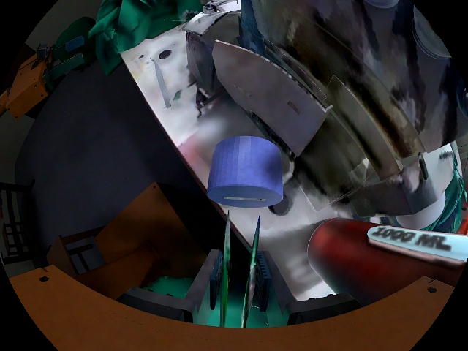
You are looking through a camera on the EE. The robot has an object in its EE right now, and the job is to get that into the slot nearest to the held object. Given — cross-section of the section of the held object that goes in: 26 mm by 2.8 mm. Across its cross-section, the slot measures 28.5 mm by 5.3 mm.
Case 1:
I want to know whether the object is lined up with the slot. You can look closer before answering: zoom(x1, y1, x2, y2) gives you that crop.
zoom(150, 160, 340, 350)
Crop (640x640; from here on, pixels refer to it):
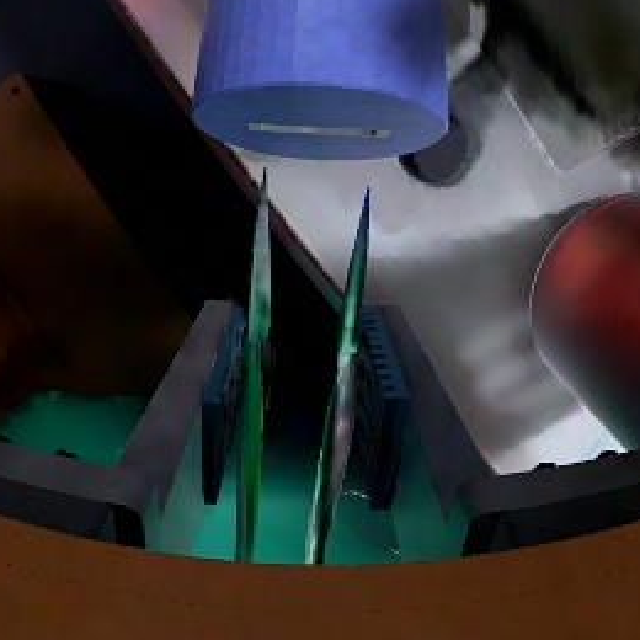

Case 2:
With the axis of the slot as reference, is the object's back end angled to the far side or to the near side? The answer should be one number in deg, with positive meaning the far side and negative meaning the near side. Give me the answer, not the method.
+0.6

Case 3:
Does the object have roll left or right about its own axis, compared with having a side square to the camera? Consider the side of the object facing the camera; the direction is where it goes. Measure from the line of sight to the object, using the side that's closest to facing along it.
right

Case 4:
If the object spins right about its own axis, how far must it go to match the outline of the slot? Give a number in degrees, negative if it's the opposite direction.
-11.7

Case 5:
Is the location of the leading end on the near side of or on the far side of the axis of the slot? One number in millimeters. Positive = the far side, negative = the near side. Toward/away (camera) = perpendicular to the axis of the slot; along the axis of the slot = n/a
-7.8

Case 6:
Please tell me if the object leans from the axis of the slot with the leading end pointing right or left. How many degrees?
right, 1.3°

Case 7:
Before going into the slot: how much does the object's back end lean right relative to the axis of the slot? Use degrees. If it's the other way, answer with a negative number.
-1.3

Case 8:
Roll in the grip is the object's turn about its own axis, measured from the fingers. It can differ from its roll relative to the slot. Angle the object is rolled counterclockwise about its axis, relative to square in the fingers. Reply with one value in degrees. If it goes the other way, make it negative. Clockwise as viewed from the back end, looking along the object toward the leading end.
-10.9
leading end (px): [318, 173]
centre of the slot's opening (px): [319, 130]
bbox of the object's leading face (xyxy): [264, 167, 369, 179]
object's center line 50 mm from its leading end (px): [298, 391]
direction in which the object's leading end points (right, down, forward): [0.09, -0.91, 0.40]
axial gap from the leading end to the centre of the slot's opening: 12.6 mm
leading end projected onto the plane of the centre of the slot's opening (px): [321, 121]
